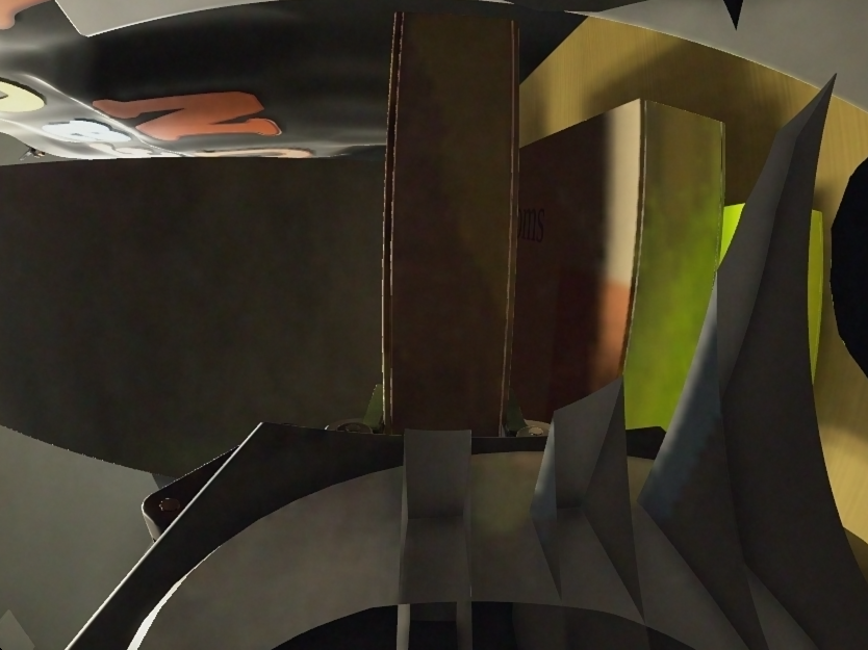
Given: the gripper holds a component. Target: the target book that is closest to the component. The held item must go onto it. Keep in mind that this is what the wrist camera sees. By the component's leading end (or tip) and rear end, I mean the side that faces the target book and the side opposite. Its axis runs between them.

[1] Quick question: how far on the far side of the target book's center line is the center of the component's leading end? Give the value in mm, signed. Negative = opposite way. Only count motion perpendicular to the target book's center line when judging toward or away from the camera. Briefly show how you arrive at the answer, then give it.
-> Leading end at (470, 352), target book at (522, 374)
Gap along the axis ≈ 25.2 mm
Pushed straight on, it lands at (515, 351)
Its miss has a component of 6.3 px away from the camera
Scale that way ≈ 0.64 px/mm
Offset = 6.3 / 0.64 = 9.8 mm
=> 9.8

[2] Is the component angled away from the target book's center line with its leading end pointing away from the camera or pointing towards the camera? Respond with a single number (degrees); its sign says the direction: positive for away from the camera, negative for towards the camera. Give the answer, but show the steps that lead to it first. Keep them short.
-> If it were straight, the component would be seen about 77° from end-on
It's seen about 81° from end-on
Its rear end leans 81 - 77 = 4° away from the camera, so its leading end points towards the camera
=> -4

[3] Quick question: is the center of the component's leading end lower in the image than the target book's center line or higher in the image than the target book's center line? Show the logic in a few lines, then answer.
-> Leading end at (470, 352), target book at (522, 374)
Gap along the axis ≈ 25.2 mm
Pushed straight on, it lands at (515, 351)
Its miss has a component of 22.6 px up in the image
Scale that way ≈ 1.87 px/mm
Offset = 22.6 / 1.87 = 12.1 mm
=> Higher

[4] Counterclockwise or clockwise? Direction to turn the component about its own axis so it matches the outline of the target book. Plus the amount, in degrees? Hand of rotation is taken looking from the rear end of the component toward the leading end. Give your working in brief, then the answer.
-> Across its leading end, its midline runs from (461, 542) to (477, 94)
Matched to the target book, that would run from (460, 539) to (479, 92)
So it's rolled about 1° counterclockwise
=> Clockwise, 1°
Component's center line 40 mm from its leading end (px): (394, 352)
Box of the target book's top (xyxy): [469, 95, 640, 644]
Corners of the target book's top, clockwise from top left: (494, 158), (640, 95), (541, 644), (469, 471)
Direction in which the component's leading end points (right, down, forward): [0.99, 0.02, 0.11]
